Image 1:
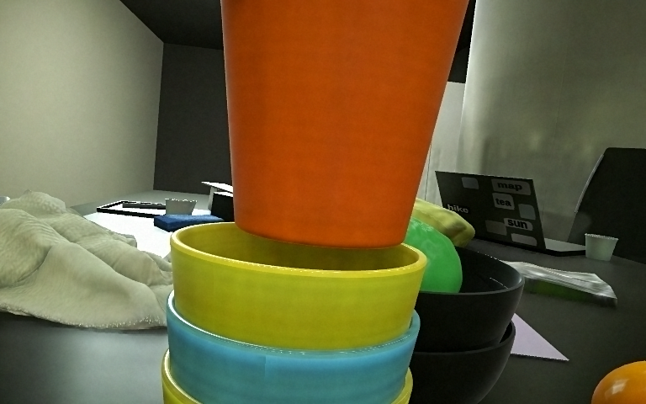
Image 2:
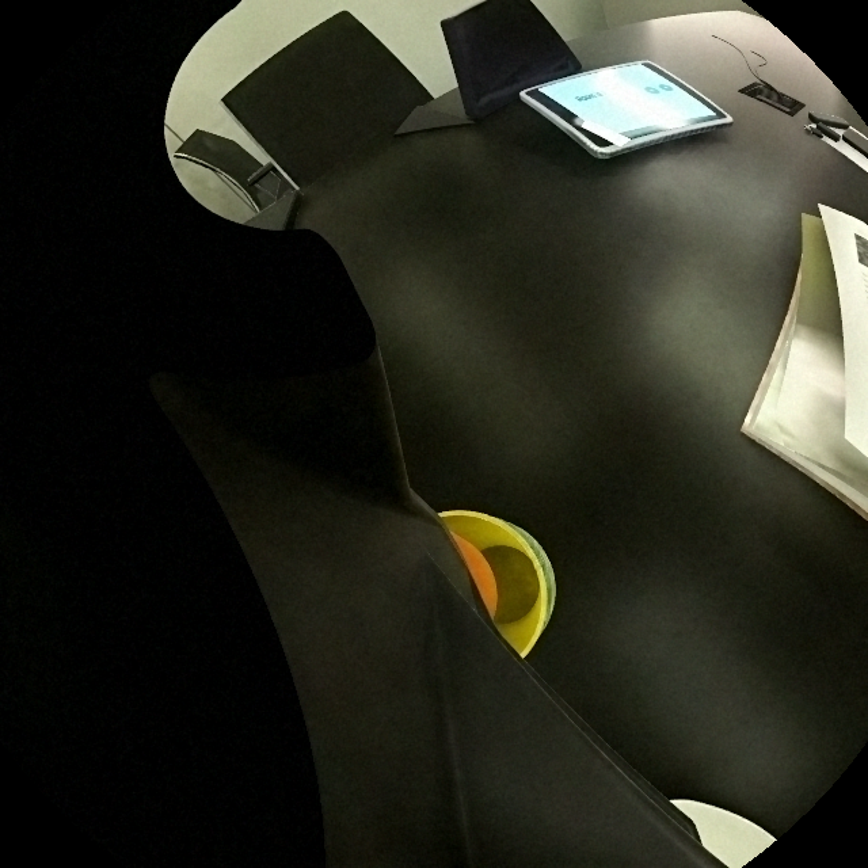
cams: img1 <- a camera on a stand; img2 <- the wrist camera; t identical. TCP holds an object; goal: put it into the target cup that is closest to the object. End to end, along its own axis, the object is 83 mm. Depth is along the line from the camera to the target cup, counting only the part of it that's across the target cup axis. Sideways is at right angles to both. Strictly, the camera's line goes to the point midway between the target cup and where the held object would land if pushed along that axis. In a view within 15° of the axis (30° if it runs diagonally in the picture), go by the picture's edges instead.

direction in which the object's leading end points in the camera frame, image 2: [0.41, 0.30, 0.86]
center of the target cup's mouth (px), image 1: x=300, y=241
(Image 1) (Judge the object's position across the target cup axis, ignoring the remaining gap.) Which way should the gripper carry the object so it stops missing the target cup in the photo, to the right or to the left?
It should carry it to the left.
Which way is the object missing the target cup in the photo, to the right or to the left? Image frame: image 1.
It's missing it to the right.
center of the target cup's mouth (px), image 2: x=454, y=599
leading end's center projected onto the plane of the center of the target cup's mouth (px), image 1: x=318, y=240
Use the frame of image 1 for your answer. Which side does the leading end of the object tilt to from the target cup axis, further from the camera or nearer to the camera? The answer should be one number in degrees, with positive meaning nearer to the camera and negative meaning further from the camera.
0.6
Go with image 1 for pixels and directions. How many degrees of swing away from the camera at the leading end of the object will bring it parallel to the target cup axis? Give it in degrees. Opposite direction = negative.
0.6
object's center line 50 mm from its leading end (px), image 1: x=335, y=79
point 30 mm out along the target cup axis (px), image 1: x=310, y=146
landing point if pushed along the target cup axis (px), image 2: x=437, y=594
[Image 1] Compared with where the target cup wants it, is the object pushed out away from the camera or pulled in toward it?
Pushed out
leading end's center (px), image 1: x=319, y=233
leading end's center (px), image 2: x=435, y=594
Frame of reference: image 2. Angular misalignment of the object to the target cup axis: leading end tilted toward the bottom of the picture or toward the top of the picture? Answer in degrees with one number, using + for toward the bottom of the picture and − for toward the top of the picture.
-0.3
